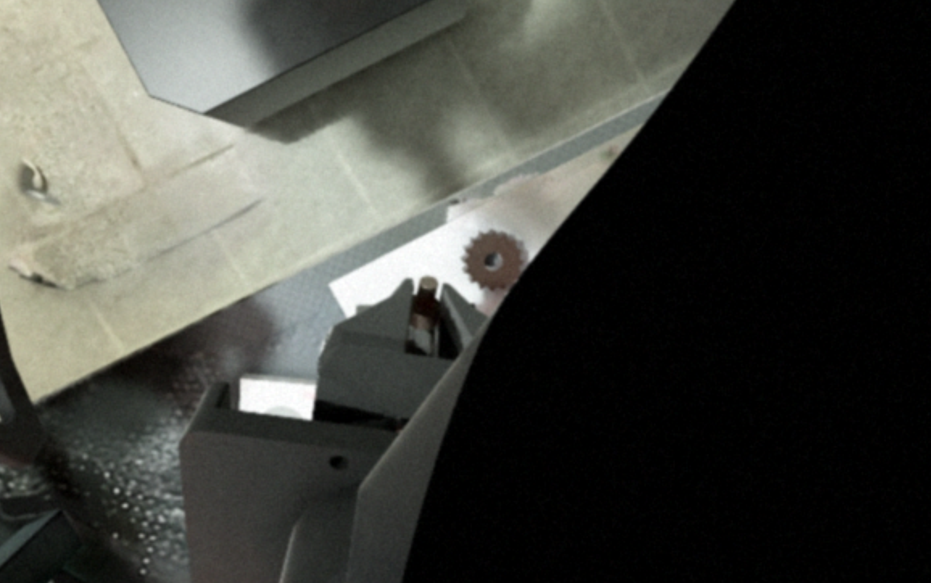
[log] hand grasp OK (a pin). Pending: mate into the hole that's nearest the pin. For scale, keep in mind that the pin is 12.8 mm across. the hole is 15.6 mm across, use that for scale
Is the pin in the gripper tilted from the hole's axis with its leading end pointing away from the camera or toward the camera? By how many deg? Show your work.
If it were straight, the pin would be seen about 44° from end-on
It's seen about 43° from end-on
Its tail end leans 44 - 43 = 1° toward the camera, so its leading end points away from the camera
So: away, 1 degree

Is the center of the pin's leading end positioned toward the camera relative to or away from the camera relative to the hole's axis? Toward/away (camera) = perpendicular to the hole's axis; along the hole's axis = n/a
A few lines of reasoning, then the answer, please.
Leading end at [421, 317], hole at [415, 342]
Gap along the axis ≈ 18.6 mm
Pushed straight in, it lands at [415, 348]
Its miss has a component of 6.0 px toward the camera
Scale that way ≈ 1.85 px/mm
Offset = 6.0 / 1.85 = 3.2 mm
So: toward

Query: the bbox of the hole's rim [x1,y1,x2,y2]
[397, 328, 434, 357]

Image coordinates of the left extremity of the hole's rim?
[397, 338]

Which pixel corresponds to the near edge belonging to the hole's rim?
[413, 357]

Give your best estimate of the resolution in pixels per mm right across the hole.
2.4

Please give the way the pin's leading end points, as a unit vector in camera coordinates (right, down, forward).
[-0.13, 0.78, 0.62]

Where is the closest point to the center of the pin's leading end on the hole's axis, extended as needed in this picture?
[421, 311]

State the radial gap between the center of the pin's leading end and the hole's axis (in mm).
3.3 mm
